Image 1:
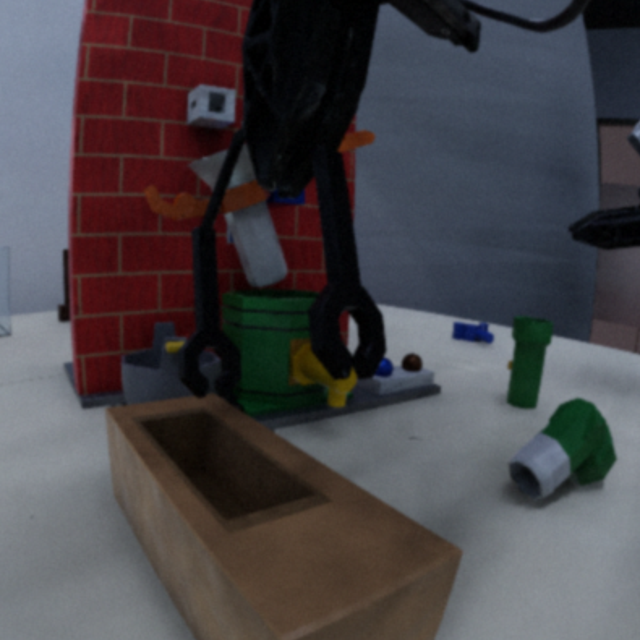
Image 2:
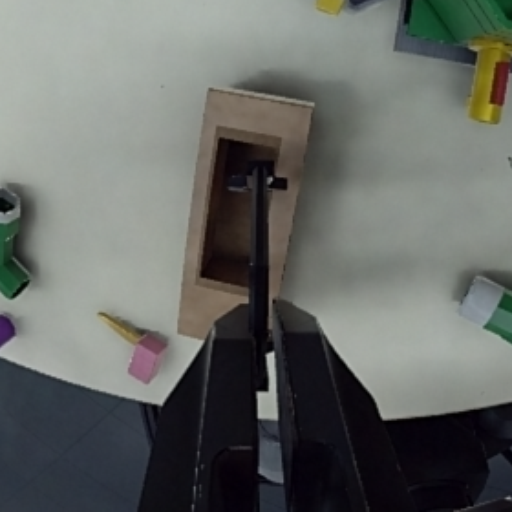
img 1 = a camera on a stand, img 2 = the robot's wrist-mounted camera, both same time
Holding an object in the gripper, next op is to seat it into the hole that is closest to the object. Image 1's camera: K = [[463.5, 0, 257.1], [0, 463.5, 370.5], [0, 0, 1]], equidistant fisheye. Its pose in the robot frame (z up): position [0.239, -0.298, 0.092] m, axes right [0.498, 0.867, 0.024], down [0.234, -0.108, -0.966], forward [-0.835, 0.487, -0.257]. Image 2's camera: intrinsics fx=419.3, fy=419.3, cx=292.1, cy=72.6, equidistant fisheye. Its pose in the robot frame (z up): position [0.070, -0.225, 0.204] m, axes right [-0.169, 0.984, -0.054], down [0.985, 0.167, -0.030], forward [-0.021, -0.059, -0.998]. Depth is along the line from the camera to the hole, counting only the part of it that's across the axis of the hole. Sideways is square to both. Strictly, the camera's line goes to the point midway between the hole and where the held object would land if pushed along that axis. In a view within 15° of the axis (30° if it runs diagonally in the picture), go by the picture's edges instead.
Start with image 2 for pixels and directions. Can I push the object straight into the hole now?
Not yet. Swing the object's rear end 21° away from the camera, pivoting on its leading end. Turn it 8° clockwise, as seen from its rear end. Shift the object 14.6 mm left and 5.7 mm towards the camera. Then push it straight in.
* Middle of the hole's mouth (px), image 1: (212, 453)
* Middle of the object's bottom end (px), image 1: (270, 390)
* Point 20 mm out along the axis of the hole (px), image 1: (212, 385)
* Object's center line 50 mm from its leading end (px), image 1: (257, 213)
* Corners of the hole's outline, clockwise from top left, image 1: (139, 421), (205, 411), (315, 494), (225, 520)
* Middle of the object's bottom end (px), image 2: (255, 260)
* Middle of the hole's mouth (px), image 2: (235, 216)
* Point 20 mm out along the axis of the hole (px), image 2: (225, 232)
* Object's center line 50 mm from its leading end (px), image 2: (256, 277)
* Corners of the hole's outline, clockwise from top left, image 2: (218, 136), (276, 147), (252, 288), (199, 277)
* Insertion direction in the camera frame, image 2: [0.05, 0.03, 1.00]
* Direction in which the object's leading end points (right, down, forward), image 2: [-0.09, 0.35, 0.93]
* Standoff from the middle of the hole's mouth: 19.6 mm
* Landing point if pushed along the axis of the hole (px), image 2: (261, 242)
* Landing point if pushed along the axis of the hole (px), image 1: (268, 457)

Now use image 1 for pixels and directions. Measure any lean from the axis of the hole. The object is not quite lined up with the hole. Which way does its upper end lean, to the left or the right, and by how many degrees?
To the left, 5°
